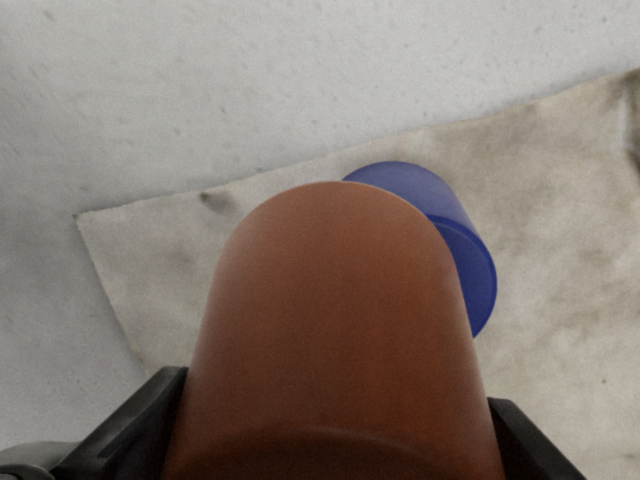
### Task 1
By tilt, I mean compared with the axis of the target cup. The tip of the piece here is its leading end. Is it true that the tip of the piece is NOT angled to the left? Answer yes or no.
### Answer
yes

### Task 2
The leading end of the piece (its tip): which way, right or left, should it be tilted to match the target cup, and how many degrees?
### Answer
Left, 2°

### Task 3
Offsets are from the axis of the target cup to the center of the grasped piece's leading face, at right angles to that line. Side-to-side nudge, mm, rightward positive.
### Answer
27.1 mm

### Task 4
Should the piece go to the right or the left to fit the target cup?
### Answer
It should go to the right.

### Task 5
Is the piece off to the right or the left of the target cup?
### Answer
It's off to the left.

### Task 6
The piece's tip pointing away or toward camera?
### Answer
toward

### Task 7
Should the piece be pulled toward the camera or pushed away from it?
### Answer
pushed

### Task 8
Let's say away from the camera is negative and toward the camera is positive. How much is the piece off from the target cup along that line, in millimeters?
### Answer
+7.8 mm
